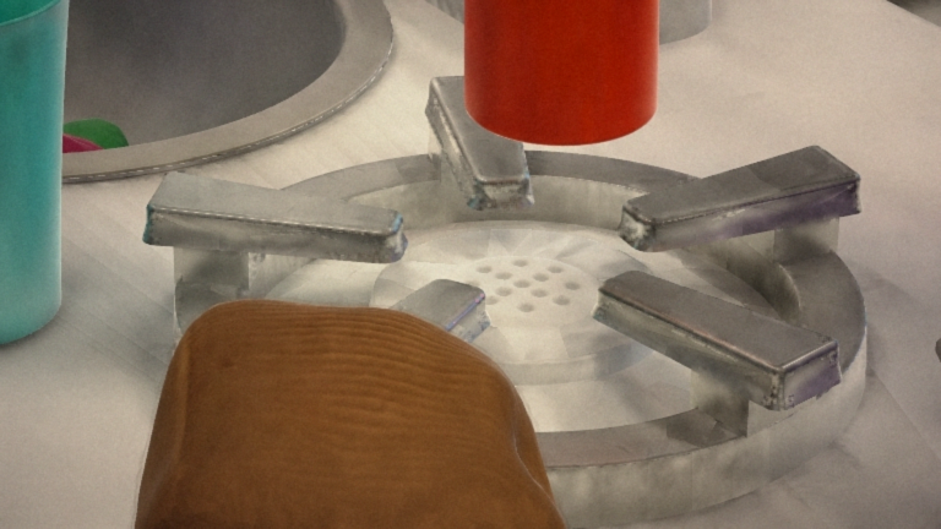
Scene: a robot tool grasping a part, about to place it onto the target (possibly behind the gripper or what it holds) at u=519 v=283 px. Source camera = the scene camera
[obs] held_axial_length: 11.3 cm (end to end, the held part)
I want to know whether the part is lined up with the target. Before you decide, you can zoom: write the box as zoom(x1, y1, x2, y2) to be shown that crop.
zoom(250, 0, 710, 460)
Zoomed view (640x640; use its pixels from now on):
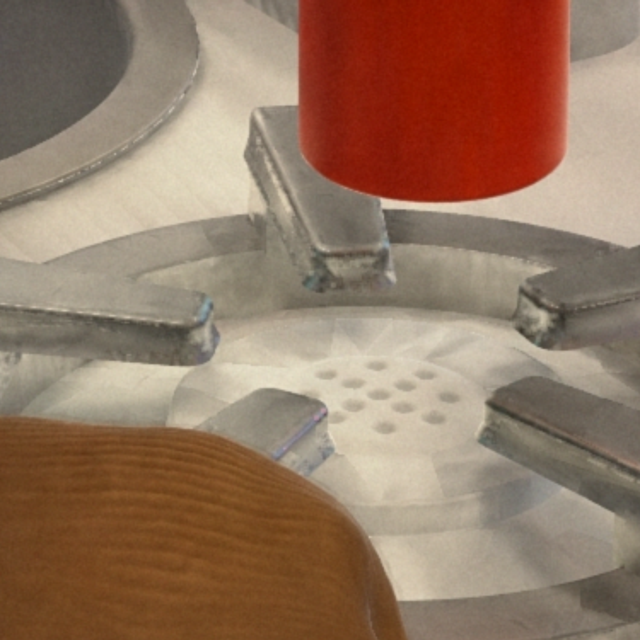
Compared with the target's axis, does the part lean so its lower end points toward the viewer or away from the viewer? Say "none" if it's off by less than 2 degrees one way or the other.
none
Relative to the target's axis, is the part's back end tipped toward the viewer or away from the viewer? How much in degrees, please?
Toward, 0.6 degrees
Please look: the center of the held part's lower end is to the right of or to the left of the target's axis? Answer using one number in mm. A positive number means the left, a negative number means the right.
-6.7
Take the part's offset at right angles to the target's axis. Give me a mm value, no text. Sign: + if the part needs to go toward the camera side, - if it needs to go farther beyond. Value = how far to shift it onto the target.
1.4
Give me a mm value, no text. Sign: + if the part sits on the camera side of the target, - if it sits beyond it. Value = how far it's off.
-1.4
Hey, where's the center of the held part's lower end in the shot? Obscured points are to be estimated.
(432, 150)
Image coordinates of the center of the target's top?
(375, 394)
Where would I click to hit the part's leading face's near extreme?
(432, 207)
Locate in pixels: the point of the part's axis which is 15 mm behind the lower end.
(434, 45)
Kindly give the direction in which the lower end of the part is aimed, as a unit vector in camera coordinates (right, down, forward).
[0.00, 0.89, 0.46]
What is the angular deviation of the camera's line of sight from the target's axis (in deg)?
62.8 degrees
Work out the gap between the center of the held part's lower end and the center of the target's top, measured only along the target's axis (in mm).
35.8 mm
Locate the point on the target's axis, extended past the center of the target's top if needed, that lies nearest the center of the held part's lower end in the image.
(381, 153)
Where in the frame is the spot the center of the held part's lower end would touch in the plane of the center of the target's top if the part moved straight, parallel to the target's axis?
(425, 390)
